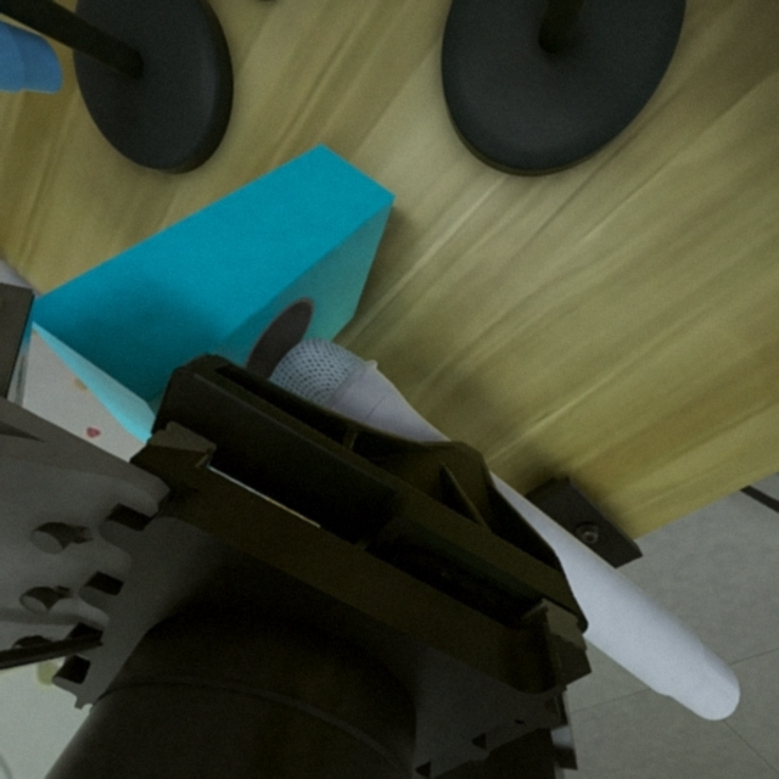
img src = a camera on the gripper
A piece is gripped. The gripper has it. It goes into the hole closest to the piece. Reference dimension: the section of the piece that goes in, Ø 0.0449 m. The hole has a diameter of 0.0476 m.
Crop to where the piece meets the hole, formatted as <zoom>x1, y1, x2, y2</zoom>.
<zoom>130, 220, 370, 460</zoom>
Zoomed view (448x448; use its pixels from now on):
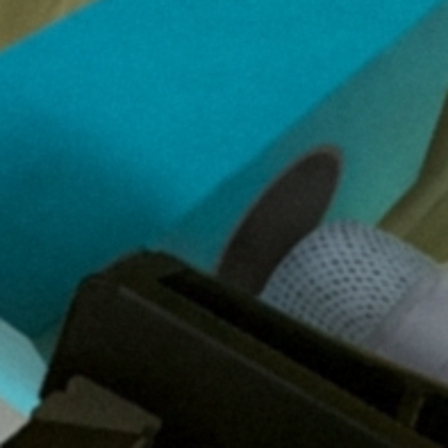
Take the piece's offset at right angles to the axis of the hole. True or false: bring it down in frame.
False
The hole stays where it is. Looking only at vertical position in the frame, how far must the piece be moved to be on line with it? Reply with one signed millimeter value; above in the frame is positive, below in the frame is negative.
+5 mm
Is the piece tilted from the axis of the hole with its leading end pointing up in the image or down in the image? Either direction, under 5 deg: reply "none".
none
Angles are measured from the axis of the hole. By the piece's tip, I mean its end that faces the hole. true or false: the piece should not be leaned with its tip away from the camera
true
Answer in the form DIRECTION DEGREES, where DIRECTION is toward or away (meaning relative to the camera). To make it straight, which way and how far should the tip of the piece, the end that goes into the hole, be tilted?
toward 4
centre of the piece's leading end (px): x=297, y=268
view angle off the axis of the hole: 72 deg
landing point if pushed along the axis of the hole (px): x=270, y=249
